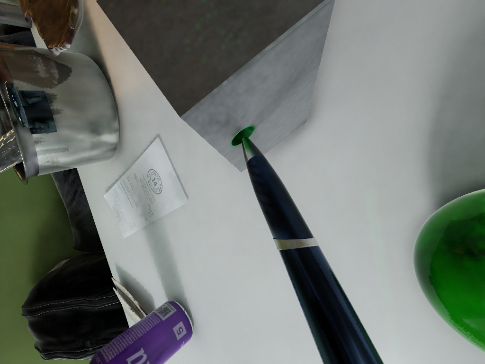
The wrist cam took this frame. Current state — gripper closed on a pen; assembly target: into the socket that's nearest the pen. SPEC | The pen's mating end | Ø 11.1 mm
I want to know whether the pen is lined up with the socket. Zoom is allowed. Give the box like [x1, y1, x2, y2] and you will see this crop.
[220, 110, 320, 210]
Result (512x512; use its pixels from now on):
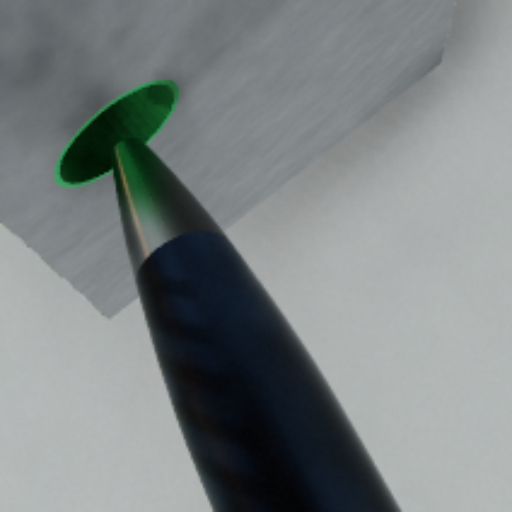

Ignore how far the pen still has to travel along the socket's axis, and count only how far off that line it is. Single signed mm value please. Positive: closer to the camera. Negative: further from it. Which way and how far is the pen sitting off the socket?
-2.3

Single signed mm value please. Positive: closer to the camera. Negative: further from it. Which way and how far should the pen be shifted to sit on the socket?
2.3

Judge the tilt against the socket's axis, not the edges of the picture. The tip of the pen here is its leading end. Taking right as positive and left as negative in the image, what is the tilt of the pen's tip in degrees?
9°

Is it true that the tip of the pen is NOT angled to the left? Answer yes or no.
yes

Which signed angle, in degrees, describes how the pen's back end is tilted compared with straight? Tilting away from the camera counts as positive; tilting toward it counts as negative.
-25°

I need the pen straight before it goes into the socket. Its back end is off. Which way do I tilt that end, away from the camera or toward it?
Away from the camera.
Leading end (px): x=128, y=152
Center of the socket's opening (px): x=117, y=135
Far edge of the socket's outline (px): x=132, y=154
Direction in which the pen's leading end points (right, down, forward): [-0.31, -0.76, 0.58]

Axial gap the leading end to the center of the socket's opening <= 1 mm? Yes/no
Yes
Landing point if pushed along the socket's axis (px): x=122, y=144
